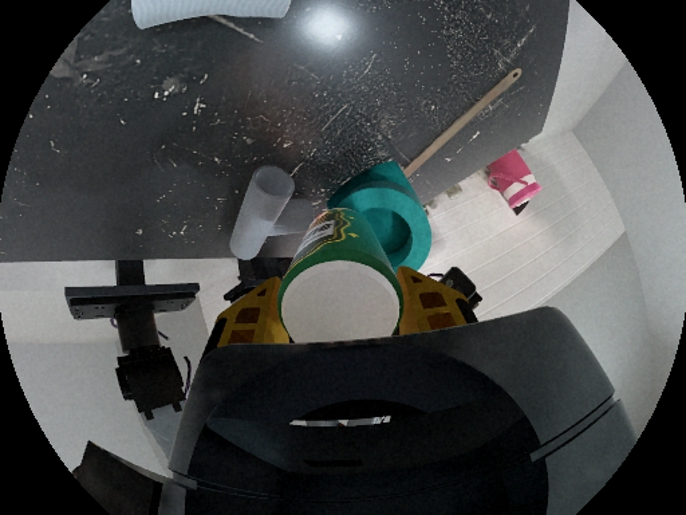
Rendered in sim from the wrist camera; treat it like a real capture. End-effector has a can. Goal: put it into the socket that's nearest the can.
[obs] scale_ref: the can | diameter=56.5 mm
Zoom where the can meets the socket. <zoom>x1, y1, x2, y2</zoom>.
<zoom>160, 150, 430, 420</zoom>
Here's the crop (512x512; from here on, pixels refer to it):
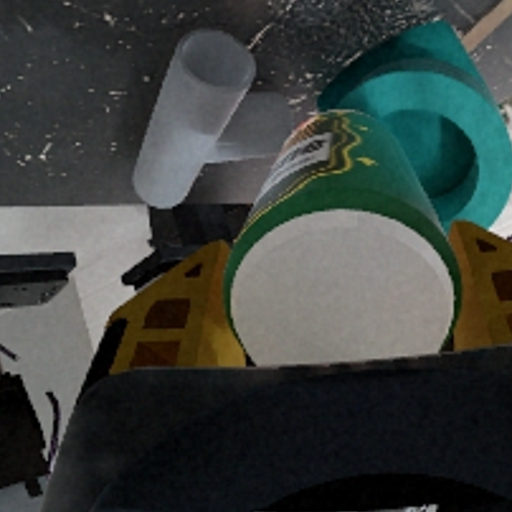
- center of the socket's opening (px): [414, 171]
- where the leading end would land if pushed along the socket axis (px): [345, 160]
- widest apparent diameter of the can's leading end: 113 px
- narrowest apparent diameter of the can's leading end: 108 px
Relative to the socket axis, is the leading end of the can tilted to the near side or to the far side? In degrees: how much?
10° to the far side
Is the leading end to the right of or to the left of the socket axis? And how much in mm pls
32.2 mm left
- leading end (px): [342, 165]
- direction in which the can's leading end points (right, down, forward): [-0.01, -0.36, 0.93]
